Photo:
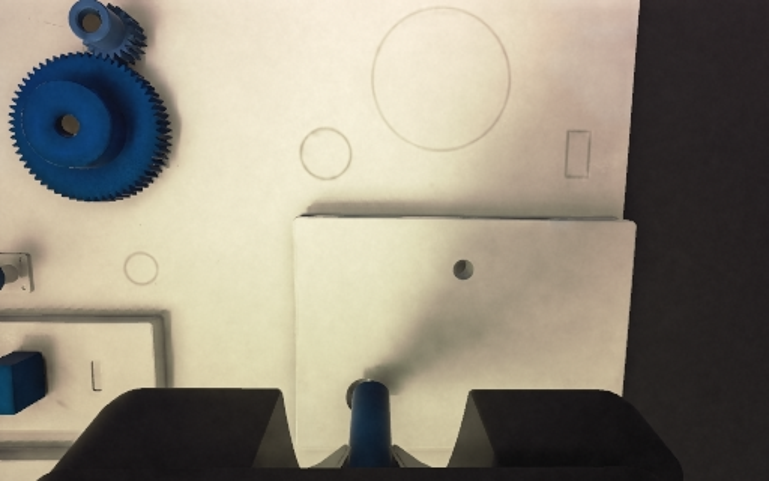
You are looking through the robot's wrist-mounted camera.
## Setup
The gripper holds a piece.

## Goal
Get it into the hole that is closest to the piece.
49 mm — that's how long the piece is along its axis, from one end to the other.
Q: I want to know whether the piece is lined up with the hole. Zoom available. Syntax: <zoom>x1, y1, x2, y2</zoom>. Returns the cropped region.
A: <zoom>290, 321, 450, 481</zoom>
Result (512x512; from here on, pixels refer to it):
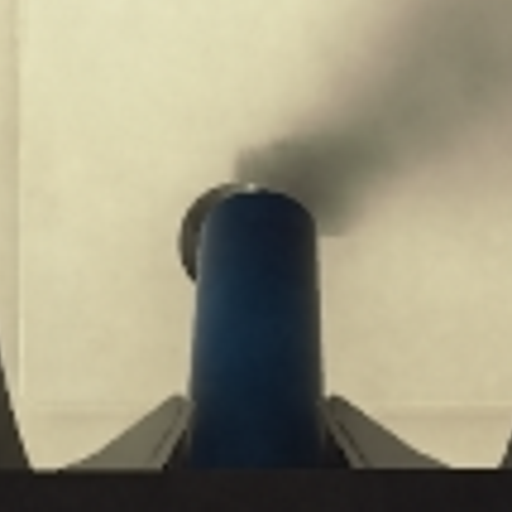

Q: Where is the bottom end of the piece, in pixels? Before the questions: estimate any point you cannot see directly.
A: (258, 234)

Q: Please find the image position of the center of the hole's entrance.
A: (233, 242)

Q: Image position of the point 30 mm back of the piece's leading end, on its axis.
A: (256, 419)

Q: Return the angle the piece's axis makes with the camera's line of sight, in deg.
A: 41°

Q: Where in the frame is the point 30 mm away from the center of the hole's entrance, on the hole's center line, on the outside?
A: (228, 369)

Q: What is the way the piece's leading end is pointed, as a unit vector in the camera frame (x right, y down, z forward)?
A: [-0.02, -0.33, 0.94]

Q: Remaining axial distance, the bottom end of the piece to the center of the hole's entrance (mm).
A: 5 mm

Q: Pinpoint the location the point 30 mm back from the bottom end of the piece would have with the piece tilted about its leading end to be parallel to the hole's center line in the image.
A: (259, 365)

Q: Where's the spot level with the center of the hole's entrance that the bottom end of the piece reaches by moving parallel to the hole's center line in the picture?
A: (258, 216)

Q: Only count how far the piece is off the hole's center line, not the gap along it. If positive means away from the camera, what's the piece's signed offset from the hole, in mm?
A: -4 mm

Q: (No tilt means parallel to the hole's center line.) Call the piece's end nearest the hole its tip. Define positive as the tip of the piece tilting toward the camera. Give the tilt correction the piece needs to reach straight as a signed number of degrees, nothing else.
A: -14

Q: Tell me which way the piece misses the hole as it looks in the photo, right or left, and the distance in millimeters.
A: Right, 4 millimeters
